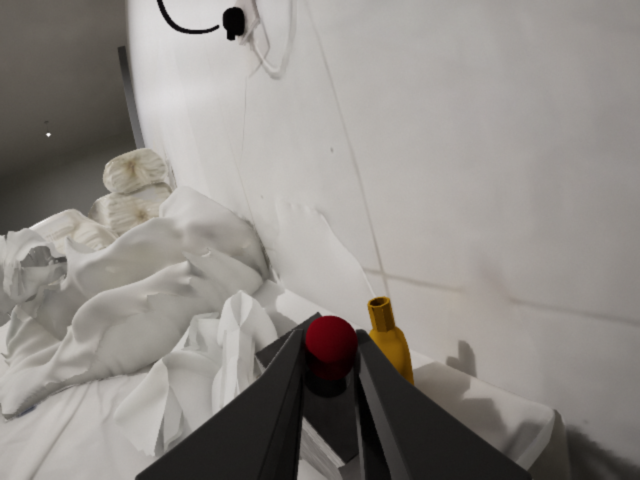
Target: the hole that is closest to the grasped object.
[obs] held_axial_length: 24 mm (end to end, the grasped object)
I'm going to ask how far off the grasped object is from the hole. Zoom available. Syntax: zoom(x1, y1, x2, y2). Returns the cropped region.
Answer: zoom(250, 270, 400, 420)
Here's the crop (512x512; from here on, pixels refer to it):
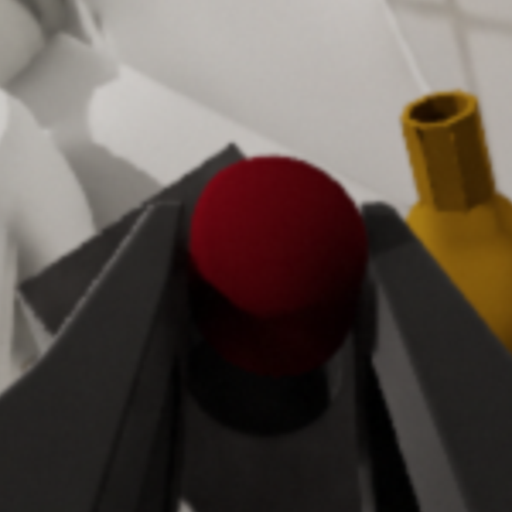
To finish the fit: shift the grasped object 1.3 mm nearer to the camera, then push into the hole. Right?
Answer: Not yet. Tilt the grasped object's back end 4° to the left and 8° further from the camera, pivoting on its leading end. Then make that move, and slide it straight in.
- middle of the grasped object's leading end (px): [271, 295]
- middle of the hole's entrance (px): [258, 359]
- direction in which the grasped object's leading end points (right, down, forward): [-0.08, 0.55, 0.83]
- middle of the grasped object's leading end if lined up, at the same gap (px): [266, 306]
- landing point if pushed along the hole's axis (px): [262, 349]
